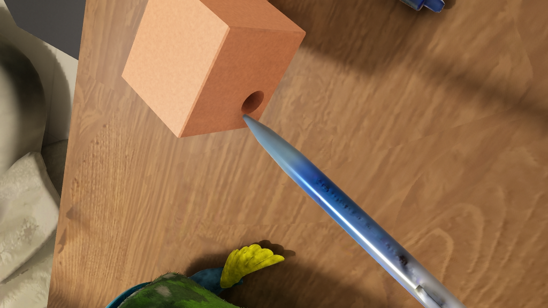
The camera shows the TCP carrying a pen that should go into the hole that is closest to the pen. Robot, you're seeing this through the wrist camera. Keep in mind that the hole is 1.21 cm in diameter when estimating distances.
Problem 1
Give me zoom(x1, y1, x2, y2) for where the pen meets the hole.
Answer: zoom(200, 50, 310, 160)
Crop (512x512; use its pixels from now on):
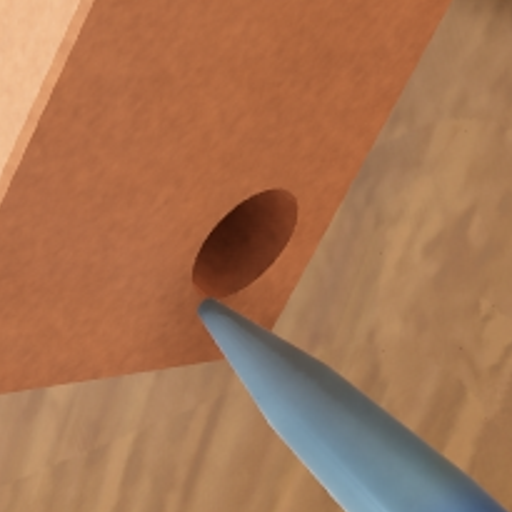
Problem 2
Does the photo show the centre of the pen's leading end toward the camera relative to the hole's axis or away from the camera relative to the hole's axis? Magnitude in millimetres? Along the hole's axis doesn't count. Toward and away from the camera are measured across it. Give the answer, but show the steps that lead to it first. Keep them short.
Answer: Leading end at (205, 306), hole at (245, 244)
Gap along the axis ≈ 2.4 mm
Pushed straight in, it lands at (188, 289)
Its miss has a component of 10.3 px toward the camera
Scale that way ≈ 5.6 px/mm
Offset = 10.3 / 5.6 = 1.8 mm
Answer: Toward, 1.8 mm
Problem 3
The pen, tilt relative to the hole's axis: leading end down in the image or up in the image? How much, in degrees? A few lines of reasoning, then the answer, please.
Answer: Leading end at (205, 306)
20 mm back along its center line: (355, 449)
If it were straight, that would be at (355, 452)
The difference has a component of 2.8 px up in the image
At about 11.91 px/mm, that's 2.8 / 11.91 = 0.2 mm
Its tail end leans asin(0.2 / 20) = 1° that way, so its leading end points down in the image
Answer: Down, 1°
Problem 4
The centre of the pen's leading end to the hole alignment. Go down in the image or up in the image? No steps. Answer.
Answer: Up
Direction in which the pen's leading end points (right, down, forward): [-0.65, -0.63, 0.42]
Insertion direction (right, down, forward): [-0.65, -0.64, 0.40]
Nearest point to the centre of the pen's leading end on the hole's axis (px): (263, 261)
